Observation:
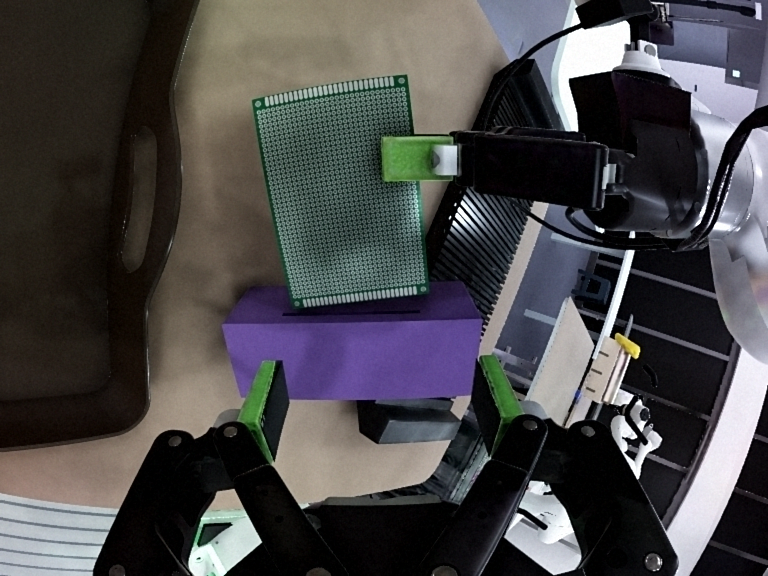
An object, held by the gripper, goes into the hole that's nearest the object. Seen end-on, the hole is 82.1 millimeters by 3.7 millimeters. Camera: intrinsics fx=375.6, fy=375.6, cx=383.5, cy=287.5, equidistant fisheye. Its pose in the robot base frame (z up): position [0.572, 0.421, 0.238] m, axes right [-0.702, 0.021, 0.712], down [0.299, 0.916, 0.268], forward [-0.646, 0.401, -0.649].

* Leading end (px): [360, 300]
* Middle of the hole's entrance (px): [350, 313]
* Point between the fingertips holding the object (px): [378, 158]
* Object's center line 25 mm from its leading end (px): [353, 260]
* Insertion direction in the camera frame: [0.02, 0.92, 0.40]
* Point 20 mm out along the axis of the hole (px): [348, 281]
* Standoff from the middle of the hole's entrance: 8 mm
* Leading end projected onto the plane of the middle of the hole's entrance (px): [360, 313]
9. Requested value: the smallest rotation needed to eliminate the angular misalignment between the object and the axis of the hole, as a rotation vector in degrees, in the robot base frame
[-4, 0, -4]
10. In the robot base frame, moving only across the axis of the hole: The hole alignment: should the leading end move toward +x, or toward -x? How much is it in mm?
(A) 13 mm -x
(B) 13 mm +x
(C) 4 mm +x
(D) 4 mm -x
C
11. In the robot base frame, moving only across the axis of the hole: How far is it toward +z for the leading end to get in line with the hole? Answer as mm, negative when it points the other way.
-4
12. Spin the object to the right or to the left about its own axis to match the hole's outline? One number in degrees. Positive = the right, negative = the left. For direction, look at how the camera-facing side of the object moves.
0
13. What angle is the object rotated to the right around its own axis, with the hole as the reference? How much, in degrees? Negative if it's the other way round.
0
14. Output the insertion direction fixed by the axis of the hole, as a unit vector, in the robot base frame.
[0.00, 1.00, 0.00]
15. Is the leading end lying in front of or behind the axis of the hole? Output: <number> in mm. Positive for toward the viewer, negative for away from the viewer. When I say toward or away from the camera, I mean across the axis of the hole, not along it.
+1
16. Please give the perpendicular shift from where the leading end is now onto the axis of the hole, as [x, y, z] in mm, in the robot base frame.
[4.2, 0.0, -4.5]
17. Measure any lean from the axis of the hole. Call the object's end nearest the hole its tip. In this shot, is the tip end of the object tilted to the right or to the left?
It's tilted to the right.
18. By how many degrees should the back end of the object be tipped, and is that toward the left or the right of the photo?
6°, toward the right.
